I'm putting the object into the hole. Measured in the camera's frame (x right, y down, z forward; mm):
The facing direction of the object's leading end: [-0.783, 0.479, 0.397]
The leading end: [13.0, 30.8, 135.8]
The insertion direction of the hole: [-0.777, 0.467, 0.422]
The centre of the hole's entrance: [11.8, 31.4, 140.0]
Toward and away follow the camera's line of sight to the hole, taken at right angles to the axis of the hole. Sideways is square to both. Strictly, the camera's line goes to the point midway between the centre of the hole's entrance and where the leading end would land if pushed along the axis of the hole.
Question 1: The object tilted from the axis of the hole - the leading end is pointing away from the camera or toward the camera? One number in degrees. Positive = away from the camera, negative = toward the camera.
-1
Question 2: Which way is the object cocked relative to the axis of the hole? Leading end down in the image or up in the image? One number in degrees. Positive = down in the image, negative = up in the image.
1
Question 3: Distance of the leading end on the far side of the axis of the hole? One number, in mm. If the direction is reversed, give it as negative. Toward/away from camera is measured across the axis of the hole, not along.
-3.2
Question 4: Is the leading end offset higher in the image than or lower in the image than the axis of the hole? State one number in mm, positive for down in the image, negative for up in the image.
0.9
